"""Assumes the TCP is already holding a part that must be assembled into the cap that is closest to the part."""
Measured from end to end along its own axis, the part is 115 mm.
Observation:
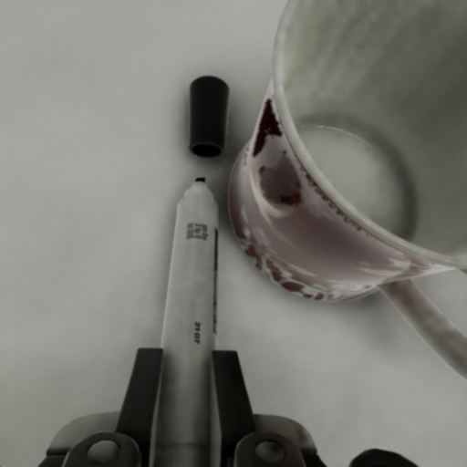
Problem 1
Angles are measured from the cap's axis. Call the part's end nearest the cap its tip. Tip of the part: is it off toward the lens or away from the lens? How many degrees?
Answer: Away from the lens, 29°
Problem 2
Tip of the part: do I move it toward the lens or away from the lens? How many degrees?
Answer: Toward the lens, 29°
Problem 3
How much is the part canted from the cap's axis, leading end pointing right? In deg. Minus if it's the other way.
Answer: 0
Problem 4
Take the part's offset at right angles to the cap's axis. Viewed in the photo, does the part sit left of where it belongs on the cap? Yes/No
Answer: Yes
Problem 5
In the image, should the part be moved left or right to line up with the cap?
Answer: Right
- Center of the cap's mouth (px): x=206, y=150
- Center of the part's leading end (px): x=201, y=178
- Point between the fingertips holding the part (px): x=185, y=383
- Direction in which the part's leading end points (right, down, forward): [-0.02, -0.73, 0.68]
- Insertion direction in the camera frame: [0.04, -0.97, 0.25]
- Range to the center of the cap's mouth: 17.7 cm
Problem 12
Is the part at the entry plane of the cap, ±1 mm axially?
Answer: No
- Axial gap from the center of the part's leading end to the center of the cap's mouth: 14 mm
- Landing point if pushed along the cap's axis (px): x=202, y=150
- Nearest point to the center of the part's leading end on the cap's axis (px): x=205, y=178
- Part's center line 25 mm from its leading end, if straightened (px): x=197, y=233
